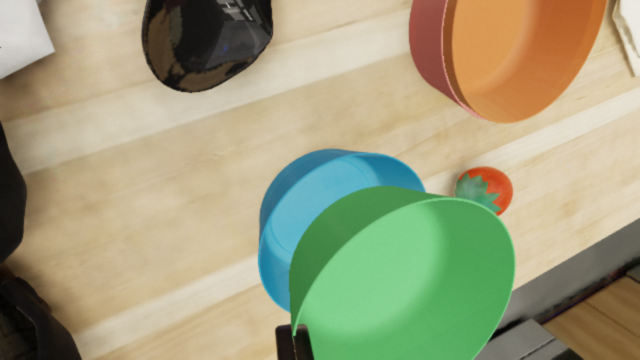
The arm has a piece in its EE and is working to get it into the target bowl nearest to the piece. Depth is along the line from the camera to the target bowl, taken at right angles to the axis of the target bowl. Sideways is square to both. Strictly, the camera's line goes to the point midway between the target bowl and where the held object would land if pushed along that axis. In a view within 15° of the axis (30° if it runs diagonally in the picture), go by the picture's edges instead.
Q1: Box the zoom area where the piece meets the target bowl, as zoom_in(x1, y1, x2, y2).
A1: zoom_in(190, 90, 460, 360)
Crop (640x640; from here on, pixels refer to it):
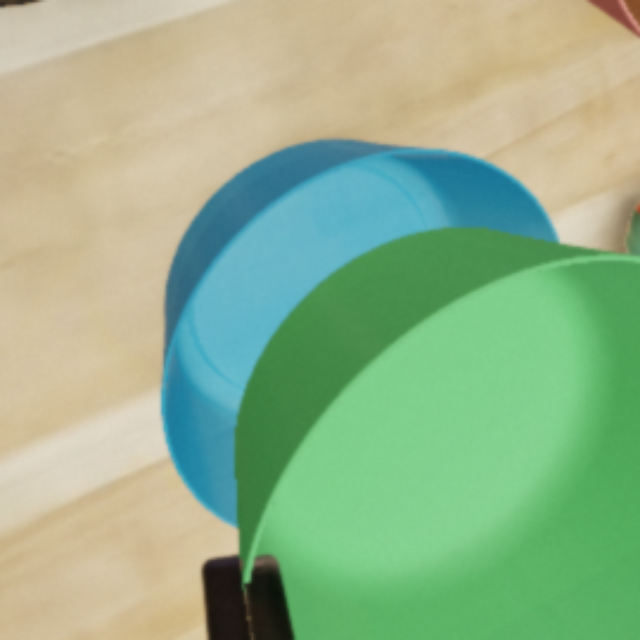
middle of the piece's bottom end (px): [420, 407]
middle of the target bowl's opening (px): [382, 362]
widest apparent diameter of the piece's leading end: 390 px
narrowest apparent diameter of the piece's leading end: 292 px
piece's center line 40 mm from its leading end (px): [513, 513]
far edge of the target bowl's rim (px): [475, 469]
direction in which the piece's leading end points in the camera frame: [-0.35, -0.33, 0.88]
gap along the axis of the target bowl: 20 mm
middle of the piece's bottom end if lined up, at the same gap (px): [419, 404]
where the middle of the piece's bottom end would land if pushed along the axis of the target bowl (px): [383, 364]
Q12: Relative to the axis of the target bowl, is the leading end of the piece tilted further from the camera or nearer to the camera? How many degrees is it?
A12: further, 3°
